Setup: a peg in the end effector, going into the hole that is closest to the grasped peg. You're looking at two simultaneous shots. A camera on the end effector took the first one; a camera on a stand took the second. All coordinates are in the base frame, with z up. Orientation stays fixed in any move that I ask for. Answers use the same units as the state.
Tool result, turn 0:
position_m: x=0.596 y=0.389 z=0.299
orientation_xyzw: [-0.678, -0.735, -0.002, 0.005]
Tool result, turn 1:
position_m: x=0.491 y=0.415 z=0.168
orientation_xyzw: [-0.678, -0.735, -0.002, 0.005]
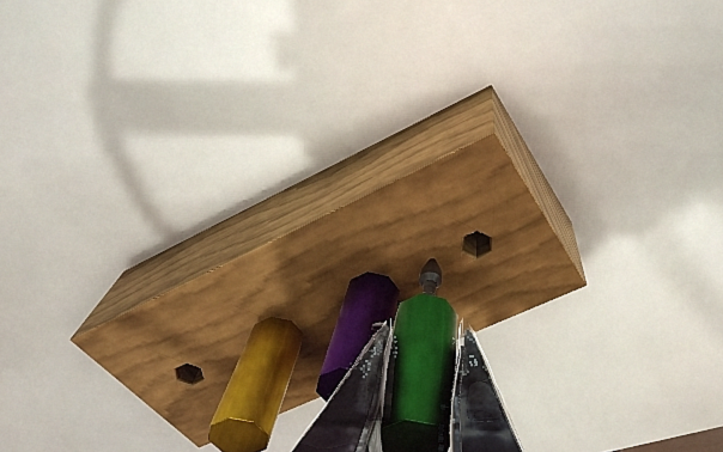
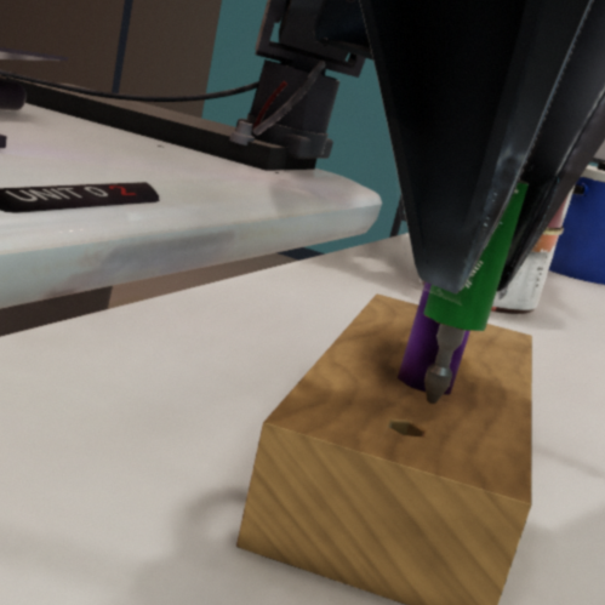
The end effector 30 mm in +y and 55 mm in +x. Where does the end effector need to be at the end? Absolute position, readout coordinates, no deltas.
x=0.546 y=0.445 z=0.168
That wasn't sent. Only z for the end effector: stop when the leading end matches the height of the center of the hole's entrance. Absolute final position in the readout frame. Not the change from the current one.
x=0.491 y=0.415 z=0.165
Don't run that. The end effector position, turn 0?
x=0.596 y=0.389 z=0.299
